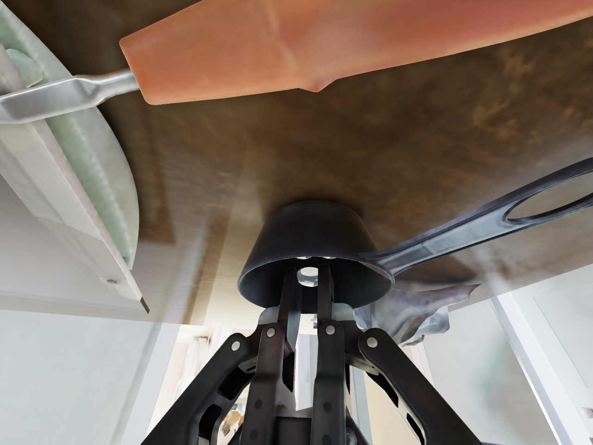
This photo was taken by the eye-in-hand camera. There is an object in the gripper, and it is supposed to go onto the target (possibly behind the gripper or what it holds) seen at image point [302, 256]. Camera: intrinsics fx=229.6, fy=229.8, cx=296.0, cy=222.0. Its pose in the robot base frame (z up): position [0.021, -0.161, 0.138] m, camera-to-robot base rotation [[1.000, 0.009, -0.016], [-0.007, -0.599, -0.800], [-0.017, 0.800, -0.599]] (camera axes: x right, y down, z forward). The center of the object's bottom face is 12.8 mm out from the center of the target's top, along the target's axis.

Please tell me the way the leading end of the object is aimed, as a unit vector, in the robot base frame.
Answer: [0.02, -0.02, -1.00]
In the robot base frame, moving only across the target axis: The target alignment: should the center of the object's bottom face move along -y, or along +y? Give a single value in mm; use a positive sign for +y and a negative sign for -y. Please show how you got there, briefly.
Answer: Move right ≈ -5.3 mm, along [1.00, 0.03, 0.00]
Move to the far side ≈ 2.3 mm, along [0.03, -1.00, 0.00]
y: -5.3 × 0.03 + 2.3 × -1.0 = -2.5 mm
Final answer: -2.5
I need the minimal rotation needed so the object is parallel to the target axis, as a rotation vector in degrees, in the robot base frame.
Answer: [1, 1, 0]
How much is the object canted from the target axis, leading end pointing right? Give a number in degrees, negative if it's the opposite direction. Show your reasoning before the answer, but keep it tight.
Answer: Leading end at (310, 271)
10 mm back along its center line: (310, 286)
If it were straight, that would be at (310, 286)
The difference has a component of 0.3 px left
At about 1.54 px/mm, that's 0.3 / 1.54 = 0.2 mm
Its rear end leans asin(0.2 / 10) = 1° that way, so its leading end points right
Final answer: +1
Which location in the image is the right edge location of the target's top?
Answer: (310, 256)
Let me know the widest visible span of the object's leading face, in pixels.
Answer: 26 px
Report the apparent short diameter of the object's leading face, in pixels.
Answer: 12 px
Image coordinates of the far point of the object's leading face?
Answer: (310, 277)
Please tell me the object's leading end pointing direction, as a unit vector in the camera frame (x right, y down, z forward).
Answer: [0.04, -0.79, 0.62]
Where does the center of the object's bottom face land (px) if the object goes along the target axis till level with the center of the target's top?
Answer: (309, 255)
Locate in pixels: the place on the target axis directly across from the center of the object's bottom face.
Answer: (302, 273)
